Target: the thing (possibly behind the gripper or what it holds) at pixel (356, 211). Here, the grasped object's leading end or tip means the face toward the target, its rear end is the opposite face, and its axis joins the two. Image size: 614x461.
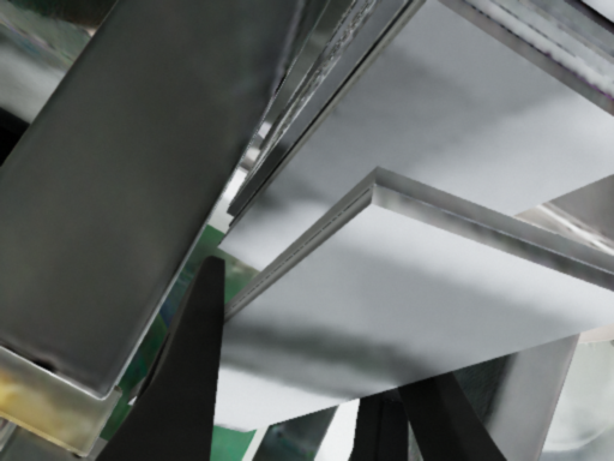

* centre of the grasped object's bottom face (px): [278, 357]
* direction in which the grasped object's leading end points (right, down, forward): [0.17, -0.89, 0.43]
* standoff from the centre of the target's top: 35.0 mm
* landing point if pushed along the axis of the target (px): [350, 212]
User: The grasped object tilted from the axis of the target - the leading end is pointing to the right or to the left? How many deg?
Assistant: left, 15.0 degrees
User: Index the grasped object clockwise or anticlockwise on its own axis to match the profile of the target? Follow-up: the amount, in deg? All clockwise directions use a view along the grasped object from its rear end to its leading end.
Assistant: anticlockwise, 2.6 degrees
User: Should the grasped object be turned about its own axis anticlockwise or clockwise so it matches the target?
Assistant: anticlockwise
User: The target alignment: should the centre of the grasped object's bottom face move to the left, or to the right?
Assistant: right
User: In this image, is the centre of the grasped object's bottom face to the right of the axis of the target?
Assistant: no
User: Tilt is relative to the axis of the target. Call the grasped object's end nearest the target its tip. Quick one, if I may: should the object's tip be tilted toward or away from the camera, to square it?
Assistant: Toward
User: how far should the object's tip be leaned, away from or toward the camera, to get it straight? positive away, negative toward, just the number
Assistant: -6.3°
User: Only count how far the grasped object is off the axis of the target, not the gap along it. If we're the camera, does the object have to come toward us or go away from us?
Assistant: toward us
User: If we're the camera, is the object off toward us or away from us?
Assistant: away from us
